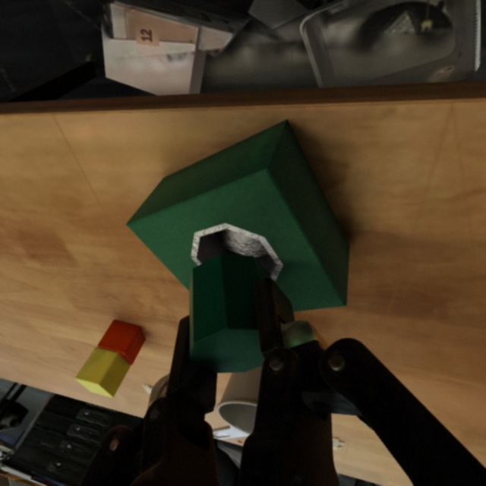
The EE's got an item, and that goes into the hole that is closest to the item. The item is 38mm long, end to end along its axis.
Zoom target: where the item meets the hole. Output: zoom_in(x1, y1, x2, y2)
zoom_in(120, 140, 330, 350)
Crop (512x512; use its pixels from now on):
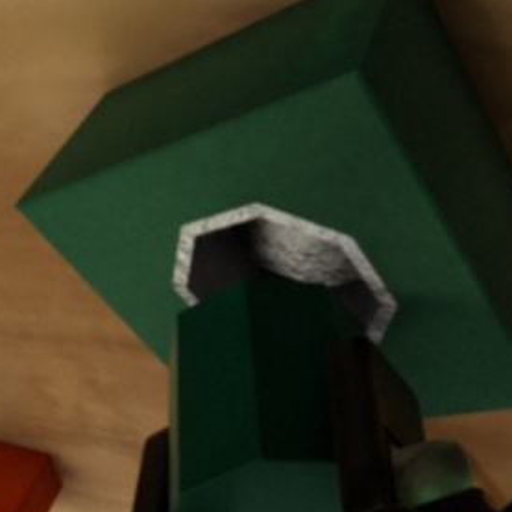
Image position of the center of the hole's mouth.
[279, 295]
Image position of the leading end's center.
[265, 342]
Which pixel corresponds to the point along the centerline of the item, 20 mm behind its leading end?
[275, 428]
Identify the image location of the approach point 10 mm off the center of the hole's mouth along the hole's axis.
[265, 331]
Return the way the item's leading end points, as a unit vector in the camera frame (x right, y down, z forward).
[-0.12, -0.70, 0.70]
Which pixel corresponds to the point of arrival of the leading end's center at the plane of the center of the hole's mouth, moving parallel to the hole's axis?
[278, 310]
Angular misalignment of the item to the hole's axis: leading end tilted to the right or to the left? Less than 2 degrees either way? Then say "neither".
left
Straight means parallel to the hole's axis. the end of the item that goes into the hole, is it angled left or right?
left
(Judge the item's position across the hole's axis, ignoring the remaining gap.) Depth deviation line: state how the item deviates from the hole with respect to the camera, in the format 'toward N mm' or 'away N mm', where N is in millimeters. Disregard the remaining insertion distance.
away 4.7 mm
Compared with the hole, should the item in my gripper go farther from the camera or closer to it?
It should go closer to the camera.
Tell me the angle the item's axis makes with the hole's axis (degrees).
22 degrees
